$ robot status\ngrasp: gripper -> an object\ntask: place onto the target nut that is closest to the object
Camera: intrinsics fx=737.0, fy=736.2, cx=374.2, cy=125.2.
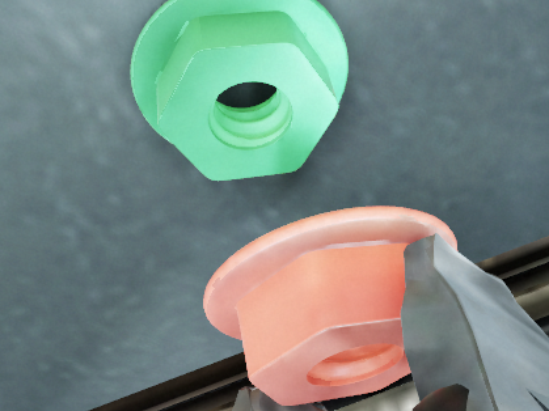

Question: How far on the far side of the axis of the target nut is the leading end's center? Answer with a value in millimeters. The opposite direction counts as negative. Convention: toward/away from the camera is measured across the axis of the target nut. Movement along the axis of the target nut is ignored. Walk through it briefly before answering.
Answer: Leading end at [332, 274], target nut at [251, 117]
Gap along the axis ≈ 23.1 mm
Pushed straight on, it lands at [304, 167]
Its miss has a component of 59.7 px farther from the camera
Scale that way ≈ 5.12 px/mm
Offset = 59.7 / 5.12 = 11.7 mm
Final answer: 11.7

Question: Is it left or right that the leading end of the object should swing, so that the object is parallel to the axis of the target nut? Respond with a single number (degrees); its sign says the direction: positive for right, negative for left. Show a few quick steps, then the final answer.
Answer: Leading end at [332, 274]
10 mm back along its center line: [350, 344]
If it were straight, that would be at [348, 334]
The difference has a component of 0.4 px right
At about 8.01 px/mm, that's 0.4 / 8.01 = 0.0 mm
Its back end leans asin(0.0 / 10) = 0° that way
Final answer: 0

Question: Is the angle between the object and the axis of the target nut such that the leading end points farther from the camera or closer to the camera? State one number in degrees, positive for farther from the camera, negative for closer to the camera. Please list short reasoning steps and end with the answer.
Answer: If it were straight, the object would be seen about 49° from end-on
It's seen about 64° from end-on
Its back end leans 64 - 49 = 15° farther from the camera, so its leading end points closer to the camera
Final answer: -15

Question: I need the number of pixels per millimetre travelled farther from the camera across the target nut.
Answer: 5.5
